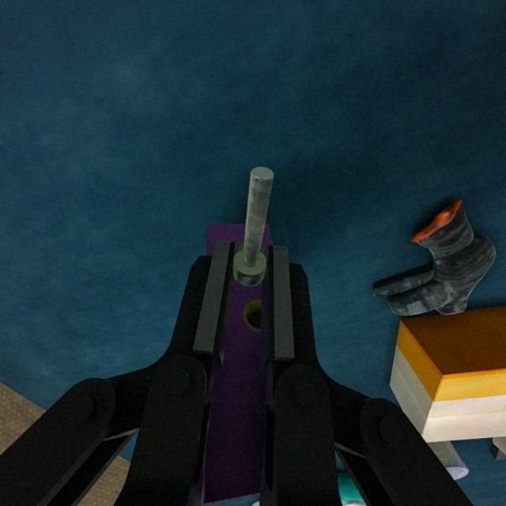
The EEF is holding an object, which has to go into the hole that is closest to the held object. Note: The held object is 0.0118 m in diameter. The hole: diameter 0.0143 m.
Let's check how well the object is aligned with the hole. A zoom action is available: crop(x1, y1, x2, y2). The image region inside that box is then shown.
crop(120, 140, 350, 370)
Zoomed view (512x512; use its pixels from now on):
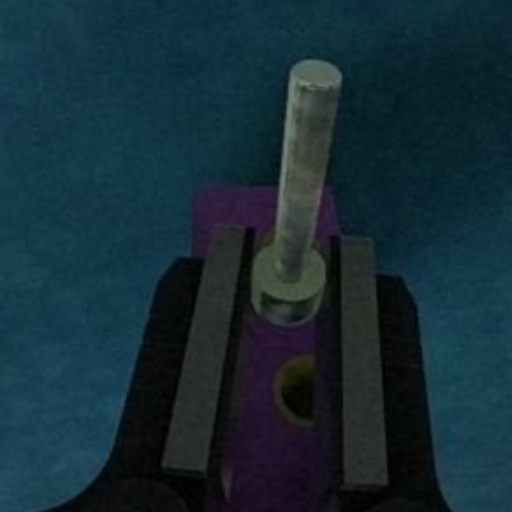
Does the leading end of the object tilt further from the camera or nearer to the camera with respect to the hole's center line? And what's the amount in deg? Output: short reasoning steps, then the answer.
If it were straight, the object would be seen about 35° from end-on
It's seen about 35° from end-on
Its tail end leans 35 - 35 = 0°
Answer: 0°
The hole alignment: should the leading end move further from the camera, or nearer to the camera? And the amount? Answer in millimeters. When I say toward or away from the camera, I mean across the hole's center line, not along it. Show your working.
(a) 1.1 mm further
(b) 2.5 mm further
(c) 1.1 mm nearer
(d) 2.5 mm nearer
Leading end at [286, 297], hole at [311, 389]
Gap along the axis ≈ 37.1 mm
Pushed straight in, it lands at [272, 391]
Its miss has a component of 10.2 px nearer to the camera
Scale that way ≈ 4.15 px/mm
Offset = 10.2 / 4.15 = 2.5 mm
Answer: b
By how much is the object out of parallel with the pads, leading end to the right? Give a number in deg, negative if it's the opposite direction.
-1
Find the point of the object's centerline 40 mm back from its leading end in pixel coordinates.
[314, 86]
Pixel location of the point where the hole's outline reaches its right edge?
[343, 396]
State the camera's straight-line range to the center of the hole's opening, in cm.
12.0 cm
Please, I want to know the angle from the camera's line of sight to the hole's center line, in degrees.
26°
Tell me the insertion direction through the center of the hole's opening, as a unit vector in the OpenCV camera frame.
[-0.09, 0.64, 0.76]
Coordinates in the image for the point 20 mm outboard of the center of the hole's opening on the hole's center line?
[324, 345]
